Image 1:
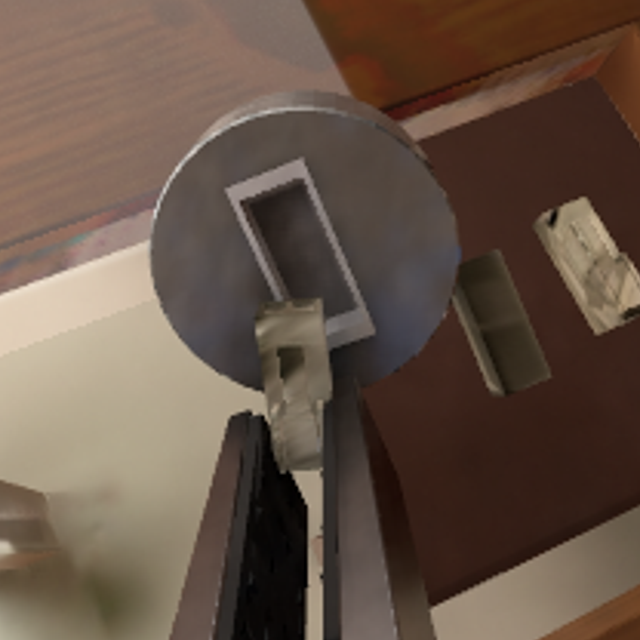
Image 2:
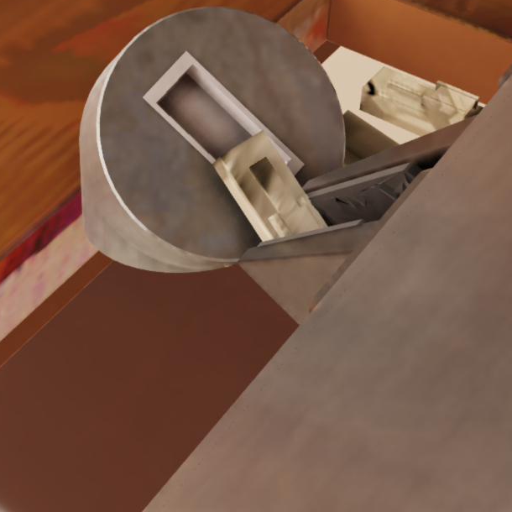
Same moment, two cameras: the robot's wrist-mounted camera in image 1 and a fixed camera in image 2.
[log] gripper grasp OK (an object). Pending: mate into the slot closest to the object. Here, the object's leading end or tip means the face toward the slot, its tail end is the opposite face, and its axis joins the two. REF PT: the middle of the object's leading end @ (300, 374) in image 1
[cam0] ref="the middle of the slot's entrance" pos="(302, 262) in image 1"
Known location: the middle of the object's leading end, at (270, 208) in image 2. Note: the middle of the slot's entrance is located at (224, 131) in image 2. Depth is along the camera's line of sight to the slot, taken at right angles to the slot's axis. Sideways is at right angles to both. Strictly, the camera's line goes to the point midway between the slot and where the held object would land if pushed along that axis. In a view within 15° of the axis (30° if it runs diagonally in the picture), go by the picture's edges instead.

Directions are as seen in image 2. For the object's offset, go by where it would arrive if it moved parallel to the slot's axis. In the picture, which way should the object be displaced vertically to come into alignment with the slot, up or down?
Up
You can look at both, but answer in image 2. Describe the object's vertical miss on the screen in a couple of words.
Too far down
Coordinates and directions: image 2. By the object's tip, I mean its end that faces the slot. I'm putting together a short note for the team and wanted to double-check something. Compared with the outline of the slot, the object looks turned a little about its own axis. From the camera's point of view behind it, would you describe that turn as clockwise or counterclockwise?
Clockwise
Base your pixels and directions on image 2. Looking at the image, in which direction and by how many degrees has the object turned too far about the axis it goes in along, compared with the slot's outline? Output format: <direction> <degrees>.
clockwise 15.5
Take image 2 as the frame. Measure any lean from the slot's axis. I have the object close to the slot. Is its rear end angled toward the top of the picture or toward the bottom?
Top
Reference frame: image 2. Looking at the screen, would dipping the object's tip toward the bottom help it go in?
No
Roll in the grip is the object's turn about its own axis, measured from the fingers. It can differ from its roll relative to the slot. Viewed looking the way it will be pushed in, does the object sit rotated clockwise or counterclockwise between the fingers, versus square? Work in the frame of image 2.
clockwise
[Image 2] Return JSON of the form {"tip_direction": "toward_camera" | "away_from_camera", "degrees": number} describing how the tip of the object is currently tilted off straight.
{"tip_direction": "away_from_camera", "degrees": 1.9}
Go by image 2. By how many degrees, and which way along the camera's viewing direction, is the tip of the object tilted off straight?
1.9° away from the camera
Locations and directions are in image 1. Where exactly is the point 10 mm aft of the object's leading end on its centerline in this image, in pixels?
(296, 400)
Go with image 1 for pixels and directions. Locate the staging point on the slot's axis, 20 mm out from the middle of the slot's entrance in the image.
(299, 309)
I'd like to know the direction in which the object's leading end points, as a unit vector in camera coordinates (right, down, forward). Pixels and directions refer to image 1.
[0.09, -0.23, 0.97]
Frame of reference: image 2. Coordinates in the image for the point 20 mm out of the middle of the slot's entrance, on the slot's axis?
(253, 113)
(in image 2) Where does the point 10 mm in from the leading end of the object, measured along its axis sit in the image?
(283, 199)
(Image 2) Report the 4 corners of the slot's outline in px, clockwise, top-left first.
(192, 64), (291, 158), (256, 198), (156, 103)
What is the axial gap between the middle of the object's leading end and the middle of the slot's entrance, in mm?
6
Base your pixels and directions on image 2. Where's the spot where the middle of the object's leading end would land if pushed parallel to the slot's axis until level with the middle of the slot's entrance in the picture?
(260, 211)
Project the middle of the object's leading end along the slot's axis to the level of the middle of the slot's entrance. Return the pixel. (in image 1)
(301, 357)
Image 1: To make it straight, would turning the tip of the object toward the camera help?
Yes
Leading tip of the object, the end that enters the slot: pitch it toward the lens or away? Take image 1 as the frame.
Toward the lens
